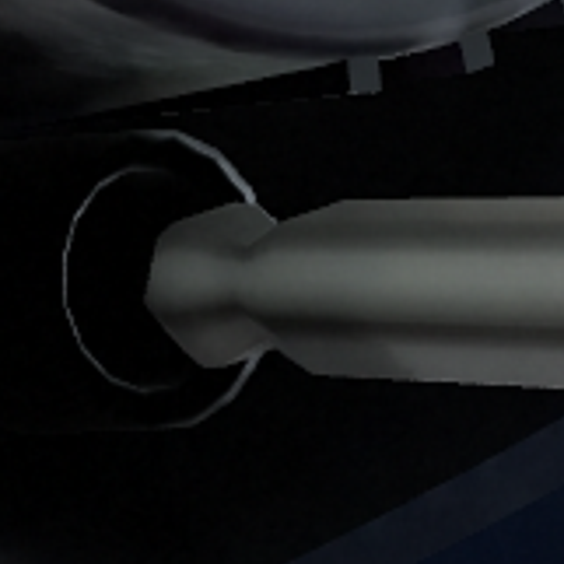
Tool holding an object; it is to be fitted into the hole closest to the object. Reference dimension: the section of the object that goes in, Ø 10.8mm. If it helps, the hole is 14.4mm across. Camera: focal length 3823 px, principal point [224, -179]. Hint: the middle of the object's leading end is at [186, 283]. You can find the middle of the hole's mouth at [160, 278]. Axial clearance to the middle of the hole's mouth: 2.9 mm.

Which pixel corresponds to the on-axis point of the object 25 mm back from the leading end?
[420, 289]
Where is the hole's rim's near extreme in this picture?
[68, 283]
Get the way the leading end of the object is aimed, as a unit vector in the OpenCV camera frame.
[-0.57, 0.08, 0.81]
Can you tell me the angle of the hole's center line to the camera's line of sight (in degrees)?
39 degrees
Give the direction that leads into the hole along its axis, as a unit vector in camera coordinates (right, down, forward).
[-0.64, 0.13, 0.76]
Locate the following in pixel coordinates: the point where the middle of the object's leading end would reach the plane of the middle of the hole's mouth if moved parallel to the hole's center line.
[158, 284]
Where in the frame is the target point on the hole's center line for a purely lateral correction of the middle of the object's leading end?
[187, 276]
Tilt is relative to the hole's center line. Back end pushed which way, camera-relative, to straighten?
Away from the camera.
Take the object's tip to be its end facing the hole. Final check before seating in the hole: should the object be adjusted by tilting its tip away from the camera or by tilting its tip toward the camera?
It should be adjusted by tilting its tip 5° toward the camera.
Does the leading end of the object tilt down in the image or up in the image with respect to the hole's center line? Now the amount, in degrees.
up, 3 degrees
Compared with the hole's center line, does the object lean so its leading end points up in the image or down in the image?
up
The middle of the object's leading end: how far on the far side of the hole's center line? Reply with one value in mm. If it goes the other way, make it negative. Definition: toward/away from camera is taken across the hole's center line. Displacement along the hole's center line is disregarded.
-0.2
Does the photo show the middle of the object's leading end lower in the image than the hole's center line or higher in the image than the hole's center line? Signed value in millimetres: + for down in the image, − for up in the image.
0.4
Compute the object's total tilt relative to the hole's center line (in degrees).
5 degrees
